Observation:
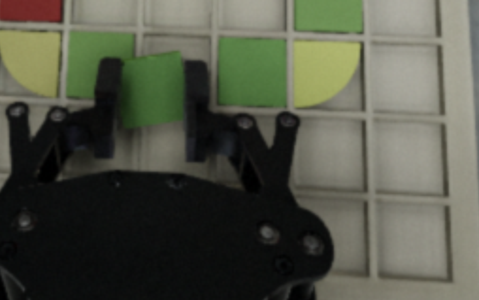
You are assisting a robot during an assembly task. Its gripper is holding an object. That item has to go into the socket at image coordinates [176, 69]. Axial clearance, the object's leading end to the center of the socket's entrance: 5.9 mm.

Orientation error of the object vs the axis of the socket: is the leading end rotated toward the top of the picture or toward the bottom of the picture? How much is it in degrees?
Can't tell exactly from this view: somewhere between 43 degrees up and 2 degrees down. A closer look or another angle would help.

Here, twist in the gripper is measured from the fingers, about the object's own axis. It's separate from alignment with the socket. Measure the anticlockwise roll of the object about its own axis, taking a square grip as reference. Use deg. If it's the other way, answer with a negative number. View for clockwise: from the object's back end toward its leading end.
+11

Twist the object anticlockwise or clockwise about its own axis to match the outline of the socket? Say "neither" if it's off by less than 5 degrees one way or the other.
clockwise

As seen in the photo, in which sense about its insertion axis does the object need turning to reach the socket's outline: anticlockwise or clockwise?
clockwise

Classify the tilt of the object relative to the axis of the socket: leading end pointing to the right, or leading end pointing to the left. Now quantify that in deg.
Hard to tell from this view: somewhere between 17 degrees left and 28 degrees right. A closer look or another angle would help.

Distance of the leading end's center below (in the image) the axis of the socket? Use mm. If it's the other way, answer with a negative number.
+7.3

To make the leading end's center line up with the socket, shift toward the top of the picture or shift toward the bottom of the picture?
up
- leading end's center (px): (152, 88)
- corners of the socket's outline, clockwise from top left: (143, 33), (211, 36), (210, 105), (140, 102)
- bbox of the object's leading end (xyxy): [112, 50, 191, 125]
